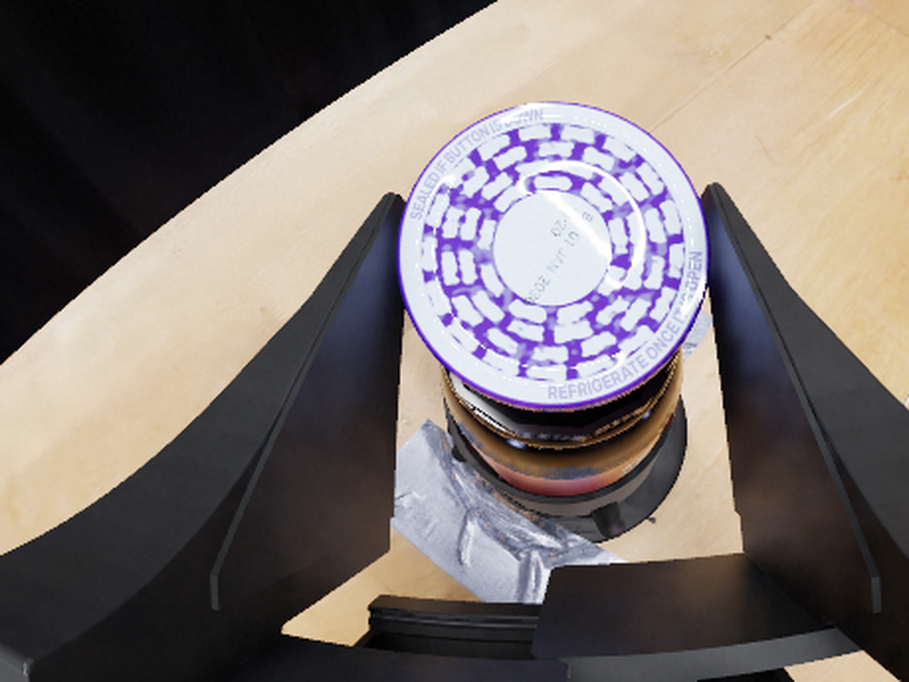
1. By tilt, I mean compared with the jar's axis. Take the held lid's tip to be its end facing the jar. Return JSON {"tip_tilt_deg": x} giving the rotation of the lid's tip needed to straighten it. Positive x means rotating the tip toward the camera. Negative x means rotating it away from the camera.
{"tip_tilt_deg": 15.4}
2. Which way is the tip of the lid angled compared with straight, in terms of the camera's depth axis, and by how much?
Away from the camera, 15.4°
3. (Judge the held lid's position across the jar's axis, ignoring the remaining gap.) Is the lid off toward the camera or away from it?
away
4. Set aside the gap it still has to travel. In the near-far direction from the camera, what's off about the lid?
It's too far from the camera.
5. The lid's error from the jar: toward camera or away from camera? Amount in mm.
Away from camera, 5.5 mm.
